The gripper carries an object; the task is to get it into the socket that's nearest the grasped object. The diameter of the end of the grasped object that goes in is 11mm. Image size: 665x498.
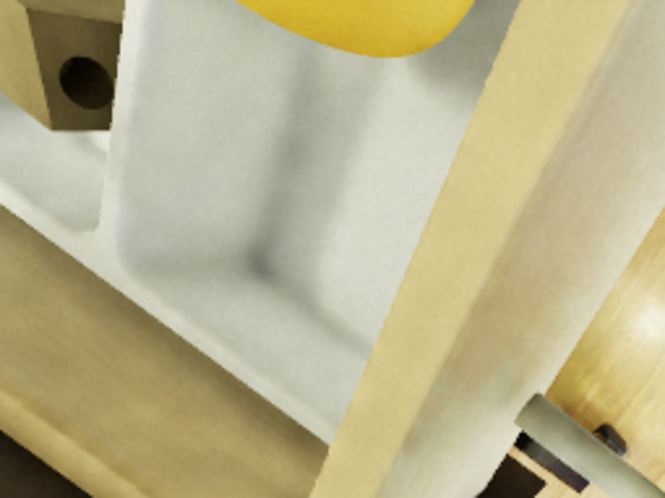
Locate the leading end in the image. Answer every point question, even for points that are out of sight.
[524, 406]

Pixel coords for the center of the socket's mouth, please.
[87, 83]

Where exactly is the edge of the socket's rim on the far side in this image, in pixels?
[110, 101]

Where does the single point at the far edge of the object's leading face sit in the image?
[526, 407]

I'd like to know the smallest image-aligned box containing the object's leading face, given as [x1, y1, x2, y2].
[512, 390, 537, 422]

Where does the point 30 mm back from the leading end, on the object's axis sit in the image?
[612, 475]

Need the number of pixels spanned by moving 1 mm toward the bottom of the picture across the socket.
3.9

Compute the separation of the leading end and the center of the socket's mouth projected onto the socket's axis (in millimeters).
137.6 mm

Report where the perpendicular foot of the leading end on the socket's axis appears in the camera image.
[513, 419]

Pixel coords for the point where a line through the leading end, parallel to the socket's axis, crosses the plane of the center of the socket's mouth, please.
[104, 74]

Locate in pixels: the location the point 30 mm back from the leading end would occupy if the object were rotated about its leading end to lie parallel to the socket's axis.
[612, 475]

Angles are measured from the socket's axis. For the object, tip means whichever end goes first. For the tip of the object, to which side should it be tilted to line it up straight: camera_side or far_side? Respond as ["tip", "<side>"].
["tip", "far_side"]

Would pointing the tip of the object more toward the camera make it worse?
Yes

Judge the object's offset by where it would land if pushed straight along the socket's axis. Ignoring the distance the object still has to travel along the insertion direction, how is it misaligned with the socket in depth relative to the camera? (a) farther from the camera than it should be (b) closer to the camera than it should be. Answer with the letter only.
a

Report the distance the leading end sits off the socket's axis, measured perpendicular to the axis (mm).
4.9 mm
